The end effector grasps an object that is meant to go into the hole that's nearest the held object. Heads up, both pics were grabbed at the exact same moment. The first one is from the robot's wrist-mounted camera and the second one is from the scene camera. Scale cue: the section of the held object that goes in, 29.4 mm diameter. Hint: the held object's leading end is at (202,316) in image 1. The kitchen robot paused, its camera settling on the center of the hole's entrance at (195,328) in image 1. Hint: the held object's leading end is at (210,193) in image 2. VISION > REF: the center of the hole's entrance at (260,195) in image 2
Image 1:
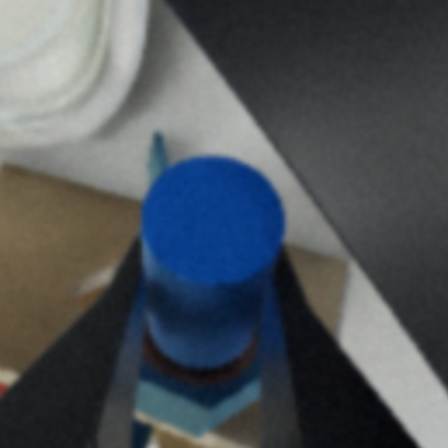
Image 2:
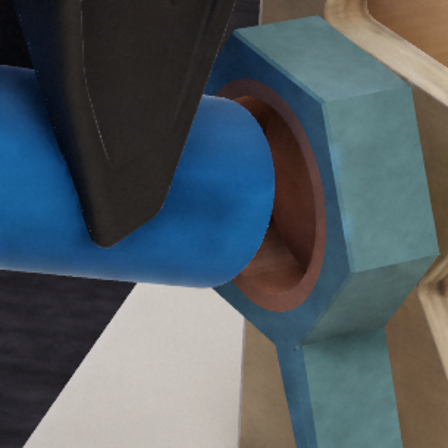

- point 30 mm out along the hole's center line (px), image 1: (219,261)
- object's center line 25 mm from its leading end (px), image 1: (206,281)
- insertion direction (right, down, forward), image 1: [-0.23, 0.61, 0.76]
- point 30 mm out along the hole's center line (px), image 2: (92,229)
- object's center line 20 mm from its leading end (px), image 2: (111,180)
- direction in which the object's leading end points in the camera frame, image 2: [0.69, 0.08, 0.72]
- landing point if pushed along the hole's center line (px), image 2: (258,183)
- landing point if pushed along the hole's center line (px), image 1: (195,334)
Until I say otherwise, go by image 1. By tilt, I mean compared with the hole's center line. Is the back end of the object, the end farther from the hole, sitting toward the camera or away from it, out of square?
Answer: Toward the camera
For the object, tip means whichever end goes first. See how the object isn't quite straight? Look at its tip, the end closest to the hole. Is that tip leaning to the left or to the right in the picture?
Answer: Right
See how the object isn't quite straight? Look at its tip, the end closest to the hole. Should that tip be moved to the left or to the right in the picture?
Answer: Left
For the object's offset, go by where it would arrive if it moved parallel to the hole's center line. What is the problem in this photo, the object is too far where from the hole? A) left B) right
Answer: B
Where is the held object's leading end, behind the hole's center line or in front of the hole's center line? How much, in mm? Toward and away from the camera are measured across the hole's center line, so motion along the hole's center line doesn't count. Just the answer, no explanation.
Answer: 2 mm in front
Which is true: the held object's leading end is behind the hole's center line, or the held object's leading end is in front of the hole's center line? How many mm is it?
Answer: 2 mm in front
